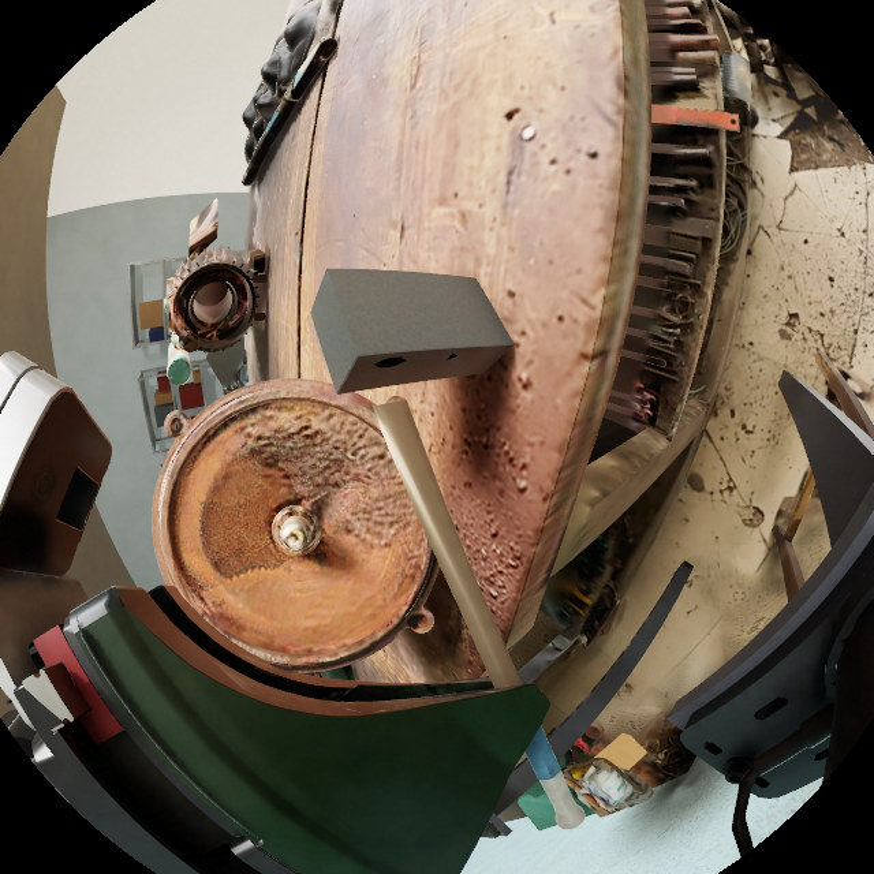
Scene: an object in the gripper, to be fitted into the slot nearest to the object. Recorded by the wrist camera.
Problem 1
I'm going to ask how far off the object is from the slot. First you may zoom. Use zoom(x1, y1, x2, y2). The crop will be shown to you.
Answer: zoom(210, 320, 450, 560)
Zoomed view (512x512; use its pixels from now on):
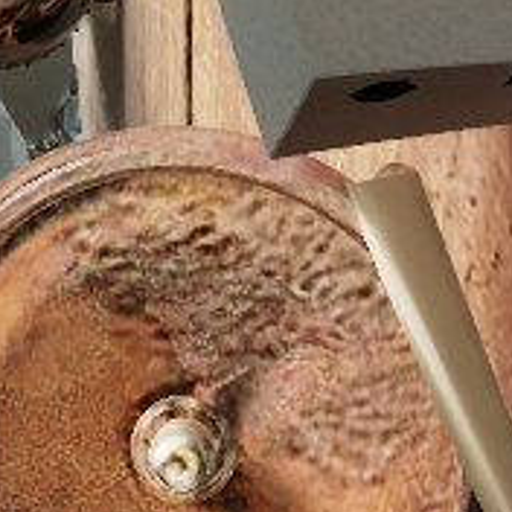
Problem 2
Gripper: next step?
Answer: Move the object 5.4 mm right and 2.3 mm farther from the camera. Then guide it straight in.
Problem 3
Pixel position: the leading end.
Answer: (381, 178)
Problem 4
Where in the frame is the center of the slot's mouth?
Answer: (383, 91)
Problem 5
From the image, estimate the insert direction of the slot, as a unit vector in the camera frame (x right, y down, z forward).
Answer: [-0.39, -0.90, 0.20]
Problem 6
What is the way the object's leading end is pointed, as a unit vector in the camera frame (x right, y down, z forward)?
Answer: [-0.38, -0.90, 0.20]
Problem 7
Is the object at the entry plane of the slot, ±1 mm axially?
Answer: No
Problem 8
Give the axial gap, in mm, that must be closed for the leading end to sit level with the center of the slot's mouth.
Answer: 14.8 mm
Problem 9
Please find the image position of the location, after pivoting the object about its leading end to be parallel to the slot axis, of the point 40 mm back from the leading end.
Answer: (481, 421)
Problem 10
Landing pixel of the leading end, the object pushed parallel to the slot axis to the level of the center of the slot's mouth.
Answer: (350, 98)
